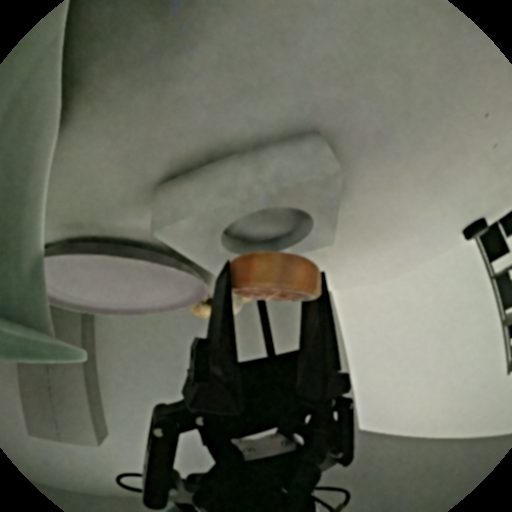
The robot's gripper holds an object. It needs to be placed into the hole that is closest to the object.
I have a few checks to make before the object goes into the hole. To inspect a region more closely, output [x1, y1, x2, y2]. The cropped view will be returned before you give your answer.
[160, 150, 330, 320]
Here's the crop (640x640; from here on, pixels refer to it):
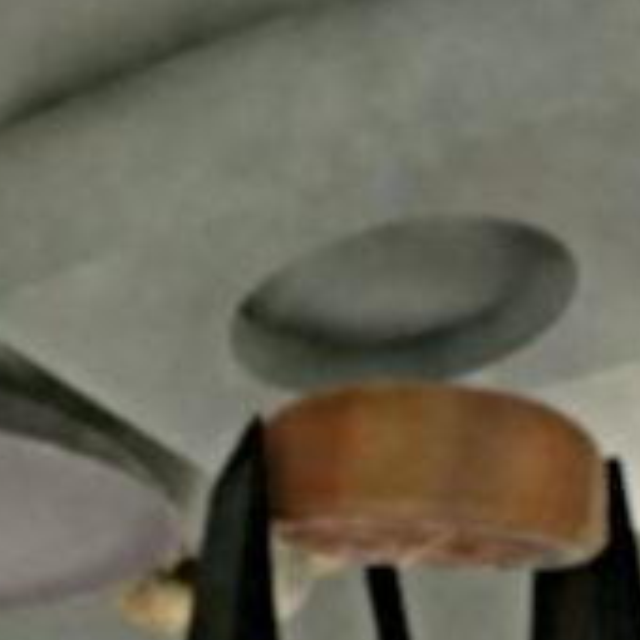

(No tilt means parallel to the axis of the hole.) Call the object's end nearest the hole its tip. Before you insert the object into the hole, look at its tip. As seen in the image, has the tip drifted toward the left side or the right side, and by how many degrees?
The right side, 15 degrees

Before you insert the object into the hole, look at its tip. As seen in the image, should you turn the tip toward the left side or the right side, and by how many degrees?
The left side, 15 degrees

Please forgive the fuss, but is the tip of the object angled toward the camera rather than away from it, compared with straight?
Yes

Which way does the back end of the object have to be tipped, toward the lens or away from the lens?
Toward the lens
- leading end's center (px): (430, 423)
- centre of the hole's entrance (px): (407, 321)
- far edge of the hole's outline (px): (422, 388)
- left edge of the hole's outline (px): (235, 362)
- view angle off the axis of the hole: 63°

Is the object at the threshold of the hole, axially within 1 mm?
no
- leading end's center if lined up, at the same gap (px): (429, 422)
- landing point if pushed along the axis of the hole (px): (407, 323)
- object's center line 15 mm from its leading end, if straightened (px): (450, 513)
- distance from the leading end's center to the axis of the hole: 0.7 mm
